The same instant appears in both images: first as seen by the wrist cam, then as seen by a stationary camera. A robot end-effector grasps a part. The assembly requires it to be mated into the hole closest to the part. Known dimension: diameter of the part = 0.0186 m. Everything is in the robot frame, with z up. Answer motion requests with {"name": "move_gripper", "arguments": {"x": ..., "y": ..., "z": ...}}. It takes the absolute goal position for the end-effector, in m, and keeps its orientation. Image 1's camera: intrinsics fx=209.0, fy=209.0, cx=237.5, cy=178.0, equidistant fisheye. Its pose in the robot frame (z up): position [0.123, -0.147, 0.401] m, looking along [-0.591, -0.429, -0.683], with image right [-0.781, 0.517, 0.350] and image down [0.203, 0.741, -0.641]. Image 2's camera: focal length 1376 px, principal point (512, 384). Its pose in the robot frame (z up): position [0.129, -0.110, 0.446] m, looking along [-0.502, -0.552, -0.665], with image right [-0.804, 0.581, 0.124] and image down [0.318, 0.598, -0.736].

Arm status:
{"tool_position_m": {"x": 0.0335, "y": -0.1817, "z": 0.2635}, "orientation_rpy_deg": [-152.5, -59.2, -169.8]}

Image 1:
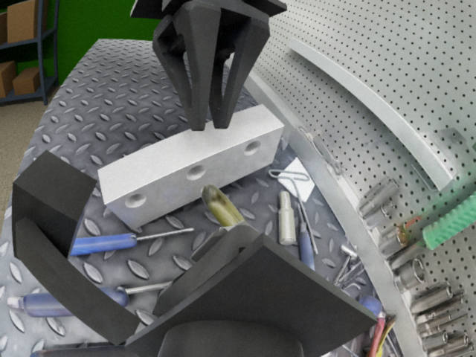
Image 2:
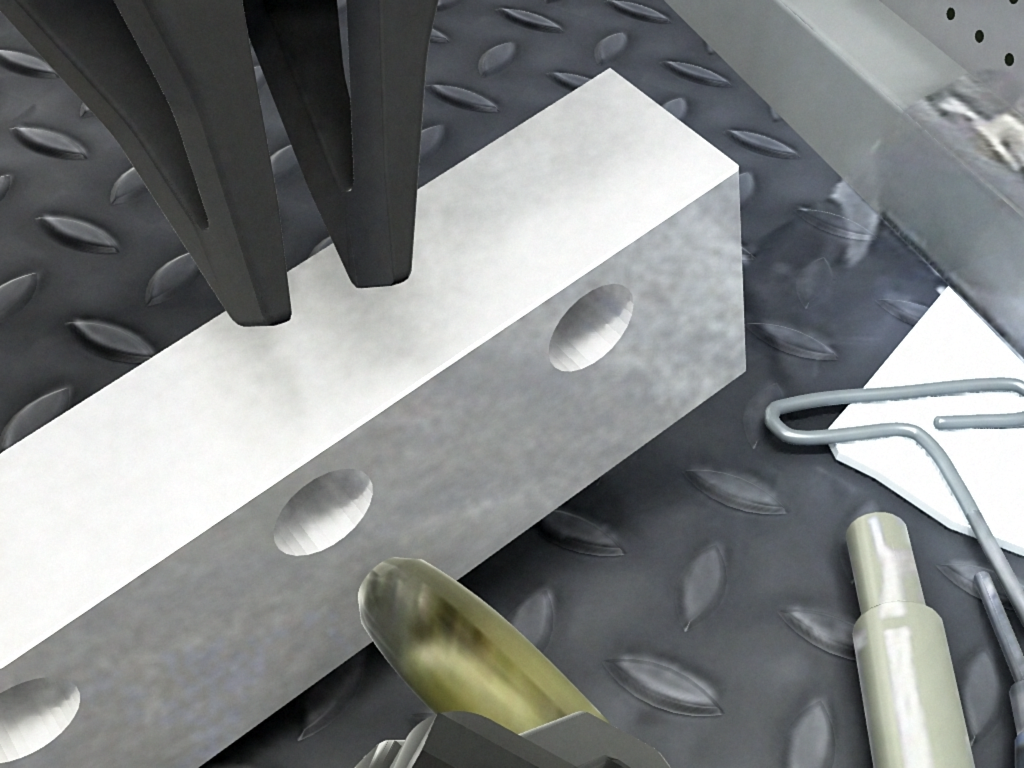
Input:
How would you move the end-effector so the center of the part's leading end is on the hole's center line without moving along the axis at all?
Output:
{"name": "move_gripper", "arguments": {"x": 0.0359, "y": -0.1817, "z": 0.2675}}
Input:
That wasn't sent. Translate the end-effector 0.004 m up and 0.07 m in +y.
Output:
{"name": "move_gripper", "arguments": {"x": 0.0335, "y": -0.1117, "z": 0.2675}}
